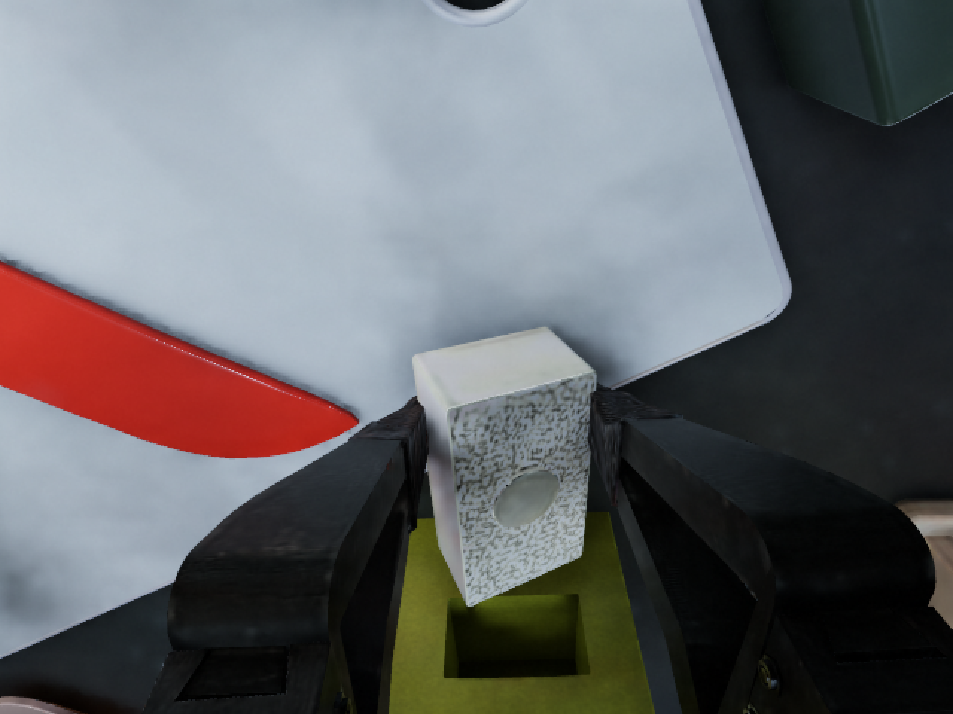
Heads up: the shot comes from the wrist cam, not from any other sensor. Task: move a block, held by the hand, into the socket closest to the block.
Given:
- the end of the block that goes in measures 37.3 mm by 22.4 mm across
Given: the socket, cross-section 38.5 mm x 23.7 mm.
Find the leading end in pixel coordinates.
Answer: (509, 551)
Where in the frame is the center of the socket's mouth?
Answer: (514, 634)
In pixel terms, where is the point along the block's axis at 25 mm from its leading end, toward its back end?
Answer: (506, 495)
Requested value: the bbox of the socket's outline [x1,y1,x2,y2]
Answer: [443, 593, 590, 679]
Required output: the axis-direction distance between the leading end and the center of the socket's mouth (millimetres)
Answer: 10.3
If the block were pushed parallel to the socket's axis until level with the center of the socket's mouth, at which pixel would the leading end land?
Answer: (510, 573)
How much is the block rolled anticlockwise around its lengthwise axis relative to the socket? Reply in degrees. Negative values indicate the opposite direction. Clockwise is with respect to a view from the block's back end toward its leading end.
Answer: 25
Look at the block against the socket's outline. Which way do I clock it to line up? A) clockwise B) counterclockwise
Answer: A
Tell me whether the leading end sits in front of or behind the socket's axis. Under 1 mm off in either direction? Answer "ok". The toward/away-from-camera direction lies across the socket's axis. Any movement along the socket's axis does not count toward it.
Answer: behind
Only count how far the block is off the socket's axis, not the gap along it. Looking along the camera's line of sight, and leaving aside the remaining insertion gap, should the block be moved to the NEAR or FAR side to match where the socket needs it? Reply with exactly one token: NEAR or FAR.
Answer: NEAR
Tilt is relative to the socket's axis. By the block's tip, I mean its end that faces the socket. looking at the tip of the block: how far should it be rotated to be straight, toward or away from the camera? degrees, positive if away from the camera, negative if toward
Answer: -2°
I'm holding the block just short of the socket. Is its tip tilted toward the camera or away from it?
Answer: Away from the camera.
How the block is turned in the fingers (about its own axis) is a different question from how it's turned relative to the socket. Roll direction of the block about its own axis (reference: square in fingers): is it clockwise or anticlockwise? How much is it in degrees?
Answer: 22° anticlockwise
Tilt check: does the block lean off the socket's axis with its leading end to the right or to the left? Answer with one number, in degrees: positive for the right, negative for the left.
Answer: 0
